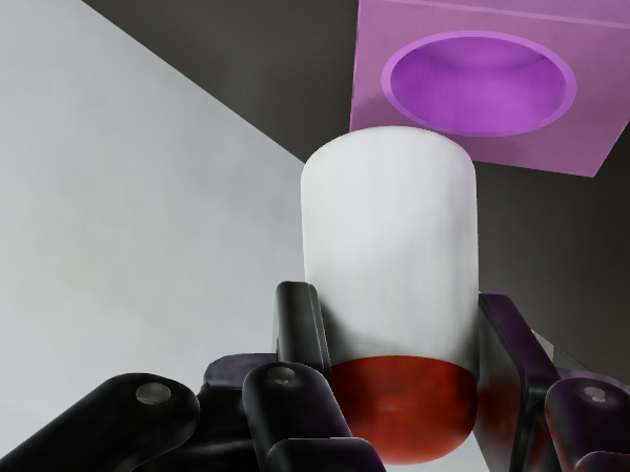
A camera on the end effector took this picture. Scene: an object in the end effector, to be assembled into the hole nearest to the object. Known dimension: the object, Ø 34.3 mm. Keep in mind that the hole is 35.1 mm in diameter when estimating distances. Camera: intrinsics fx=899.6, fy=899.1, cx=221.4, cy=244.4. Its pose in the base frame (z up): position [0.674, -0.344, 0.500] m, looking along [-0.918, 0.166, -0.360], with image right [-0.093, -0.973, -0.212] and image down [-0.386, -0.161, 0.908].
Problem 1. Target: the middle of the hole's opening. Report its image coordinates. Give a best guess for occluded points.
(475, 88)
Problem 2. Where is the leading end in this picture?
(386, 172)
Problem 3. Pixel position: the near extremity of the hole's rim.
(487, 37)
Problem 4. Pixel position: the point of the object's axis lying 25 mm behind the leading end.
(390, 282)
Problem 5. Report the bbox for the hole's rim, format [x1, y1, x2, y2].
[390, 37, 566, 132]
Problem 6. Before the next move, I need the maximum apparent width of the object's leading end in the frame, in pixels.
171
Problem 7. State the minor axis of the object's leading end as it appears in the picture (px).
93
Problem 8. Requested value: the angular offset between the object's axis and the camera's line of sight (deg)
56
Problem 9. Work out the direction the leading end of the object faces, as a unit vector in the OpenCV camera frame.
[0.06, -0.87, 0.48]
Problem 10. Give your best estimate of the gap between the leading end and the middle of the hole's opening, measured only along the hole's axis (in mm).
22
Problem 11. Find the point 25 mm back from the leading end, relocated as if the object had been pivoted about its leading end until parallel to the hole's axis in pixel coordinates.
(367, 286)
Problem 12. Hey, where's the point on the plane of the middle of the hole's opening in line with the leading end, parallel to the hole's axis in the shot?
(401, 81)
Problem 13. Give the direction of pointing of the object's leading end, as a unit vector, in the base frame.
[-0.11, 0.16, -0.98]
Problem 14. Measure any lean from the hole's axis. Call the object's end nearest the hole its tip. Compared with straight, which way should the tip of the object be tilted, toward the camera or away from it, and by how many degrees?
Toward the camera, 6°
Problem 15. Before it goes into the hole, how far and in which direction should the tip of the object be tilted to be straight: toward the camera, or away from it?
6° toward the camera
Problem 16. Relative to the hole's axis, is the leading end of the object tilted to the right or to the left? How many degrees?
10 degrees left
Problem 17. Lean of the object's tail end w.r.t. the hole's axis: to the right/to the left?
Right
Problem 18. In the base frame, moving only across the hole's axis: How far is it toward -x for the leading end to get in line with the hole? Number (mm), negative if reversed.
-1
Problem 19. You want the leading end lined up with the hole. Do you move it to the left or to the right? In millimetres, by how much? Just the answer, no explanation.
15 mm right
